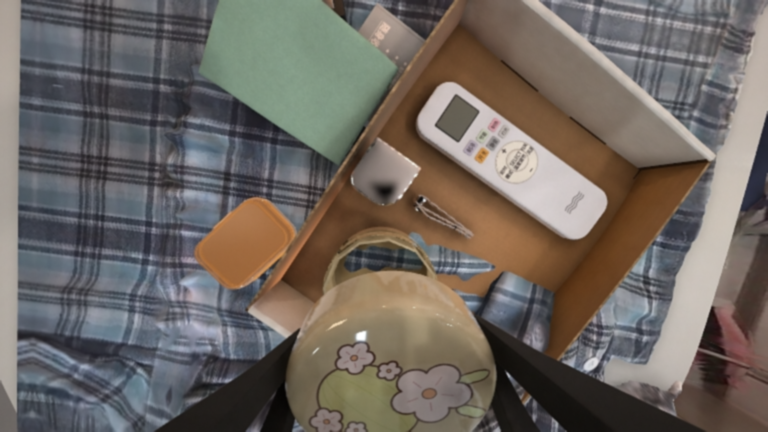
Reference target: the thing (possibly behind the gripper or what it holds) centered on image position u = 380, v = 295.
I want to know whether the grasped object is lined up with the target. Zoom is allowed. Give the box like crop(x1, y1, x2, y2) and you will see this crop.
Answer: crop(190, 102, 520, 432)
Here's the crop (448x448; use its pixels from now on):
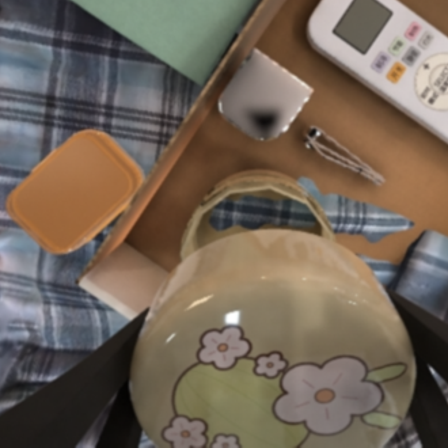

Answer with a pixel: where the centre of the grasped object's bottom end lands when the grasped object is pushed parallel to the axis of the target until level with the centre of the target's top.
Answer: (266, 274)

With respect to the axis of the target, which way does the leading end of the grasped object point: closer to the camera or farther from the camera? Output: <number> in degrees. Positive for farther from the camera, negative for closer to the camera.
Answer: -12

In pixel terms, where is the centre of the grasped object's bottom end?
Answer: (271, 337)

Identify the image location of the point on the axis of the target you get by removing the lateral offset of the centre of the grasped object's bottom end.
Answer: (260, 320)

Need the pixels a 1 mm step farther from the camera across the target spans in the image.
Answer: 2.2

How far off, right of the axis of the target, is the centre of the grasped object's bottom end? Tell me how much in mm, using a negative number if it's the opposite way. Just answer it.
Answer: 3.1

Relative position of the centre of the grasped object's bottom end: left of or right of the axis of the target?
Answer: right

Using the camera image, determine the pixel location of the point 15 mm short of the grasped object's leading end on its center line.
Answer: (274, 385)

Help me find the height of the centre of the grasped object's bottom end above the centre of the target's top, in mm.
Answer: 41.0

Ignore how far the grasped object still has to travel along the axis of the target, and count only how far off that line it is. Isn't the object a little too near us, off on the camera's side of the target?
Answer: No

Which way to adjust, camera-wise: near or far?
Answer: Near.
